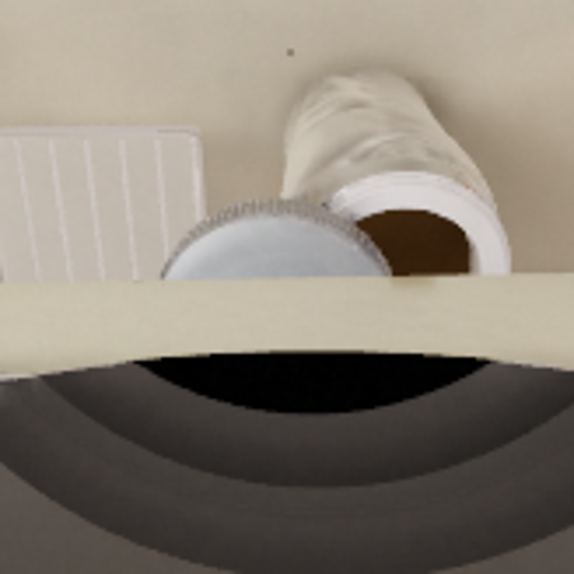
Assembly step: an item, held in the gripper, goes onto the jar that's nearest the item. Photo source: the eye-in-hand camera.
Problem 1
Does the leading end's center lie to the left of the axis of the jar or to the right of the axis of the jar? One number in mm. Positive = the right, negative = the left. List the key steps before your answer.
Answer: Leading end at (275, 313), jar at (399, 283)
Gap along the axis ≈ 3.5 mm
Pushed straight on, it lands at (275, 304)
Its miss has a component of 125.6 px to the left
Scale that way ≈ 4.79 px/mm
Offset = 125.6 / 4.79 = 26.2 mm
Answer: -26.2

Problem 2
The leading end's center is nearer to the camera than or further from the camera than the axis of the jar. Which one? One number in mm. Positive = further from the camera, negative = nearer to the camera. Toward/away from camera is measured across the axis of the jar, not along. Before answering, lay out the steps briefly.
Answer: Leading end at (275, 313), jar at (399, 283)
Gap along the axis ≈ 3.5 mm
Pushed straight on, it lands at (275, 304)
Its miss has a component of 10.6 px further from the camera
Scale that way ≈ 4.16 px/mm
Offset = 10.6 / 4.16 = 2.5 mm
Answer: 2.5

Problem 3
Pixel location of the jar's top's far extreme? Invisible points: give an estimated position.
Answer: (405, 372)

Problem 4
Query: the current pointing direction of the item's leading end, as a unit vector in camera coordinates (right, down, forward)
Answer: [0.10, -0.29, 0.95]
